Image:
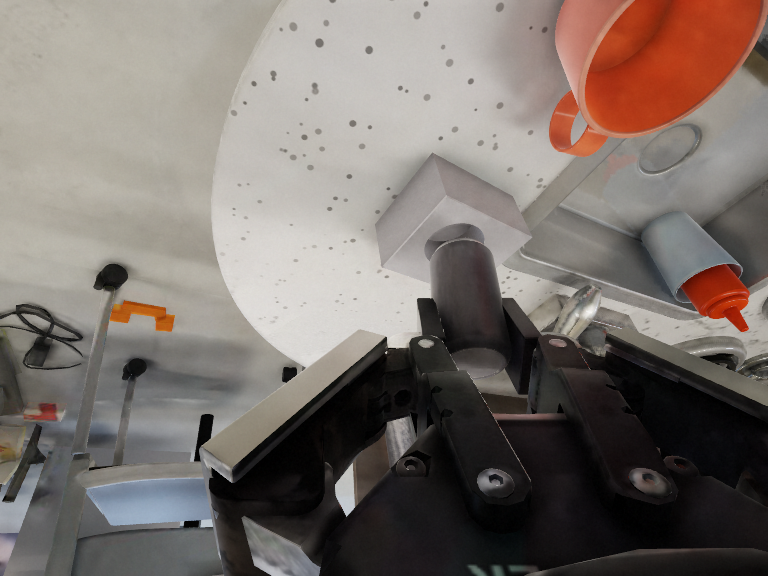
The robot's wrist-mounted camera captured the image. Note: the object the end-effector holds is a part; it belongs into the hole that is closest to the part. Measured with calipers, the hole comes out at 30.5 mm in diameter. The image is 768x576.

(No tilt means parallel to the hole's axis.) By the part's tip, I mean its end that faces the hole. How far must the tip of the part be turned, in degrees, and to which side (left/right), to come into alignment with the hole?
7 degrees, left
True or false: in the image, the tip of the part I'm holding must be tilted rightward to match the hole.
False
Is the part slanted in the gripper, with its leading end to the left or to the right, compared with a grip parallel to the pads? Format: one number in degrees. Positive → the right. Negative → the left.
2
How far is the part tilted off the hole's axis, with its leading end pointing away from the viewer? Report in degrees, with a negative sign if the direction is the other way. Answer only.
6
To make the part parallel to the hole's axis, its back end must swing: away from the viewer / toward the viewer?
Away
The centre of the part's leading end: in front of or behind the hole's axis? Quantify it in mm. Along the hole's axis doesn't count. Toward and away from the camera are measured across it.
In front, 15.0 mm
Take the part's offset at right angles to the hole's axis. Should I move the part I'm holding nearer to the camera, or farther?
I should move it farther.
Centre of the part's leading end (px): (460, 257)
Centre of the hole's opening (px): (454, 246)
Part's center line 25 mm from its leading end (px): (465, 301)
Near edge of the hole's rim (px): (447, 225)
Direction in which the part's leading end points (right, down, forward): [0.03, -0.75, 0.66]
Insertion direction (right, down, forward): [-0.12, -0.78, 0.62]
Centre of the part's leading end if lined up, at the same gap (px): (464, 277)
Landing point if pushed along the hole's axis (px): (450, 225)
